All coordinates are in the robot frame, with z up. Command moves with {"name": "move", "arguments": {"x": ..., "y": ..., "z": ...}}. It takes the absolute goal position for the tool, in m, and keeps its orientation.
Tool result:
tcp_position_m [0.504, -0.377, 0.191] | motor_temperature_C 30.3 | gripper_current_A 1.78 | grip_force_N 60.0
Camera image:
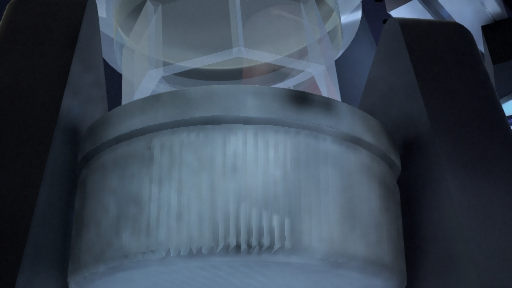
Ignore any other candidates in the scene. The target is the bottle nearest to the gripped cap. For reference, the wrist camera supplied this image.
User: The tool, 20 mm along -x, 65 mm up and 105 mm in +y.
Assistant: {"name": "move", "arguments": {"x": 0.484, "y": -0.272, "z": 0.256}}
